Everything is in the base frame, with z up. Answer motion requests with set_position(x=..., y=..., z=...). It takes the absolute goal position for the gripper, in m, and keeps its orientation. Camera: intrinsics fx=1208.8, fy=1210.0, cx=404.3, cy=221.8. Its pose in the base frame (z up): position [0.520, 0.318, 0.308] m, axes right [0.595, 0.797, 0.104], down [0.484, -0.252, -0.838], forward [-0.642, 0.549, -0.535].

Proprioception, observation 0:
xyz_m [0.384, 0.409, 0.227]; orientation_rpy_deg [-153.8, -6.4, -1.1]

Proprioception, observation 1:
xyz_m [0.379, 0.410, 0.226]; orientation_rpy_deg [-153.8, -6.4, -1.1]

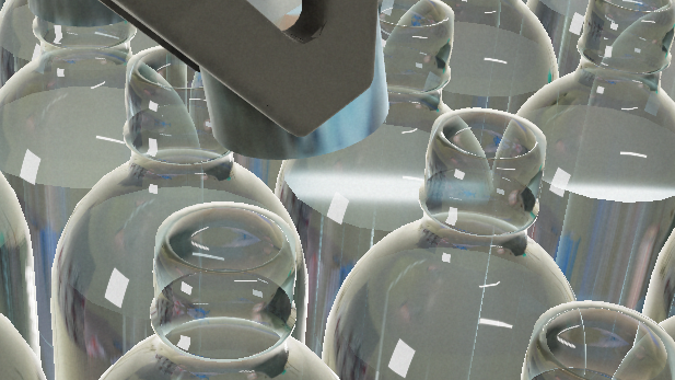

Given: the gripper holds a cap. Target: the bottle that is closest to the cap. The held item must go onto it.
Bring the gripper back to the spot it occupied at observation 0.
set_position(x=0.384, y=0.409, z=0.227)
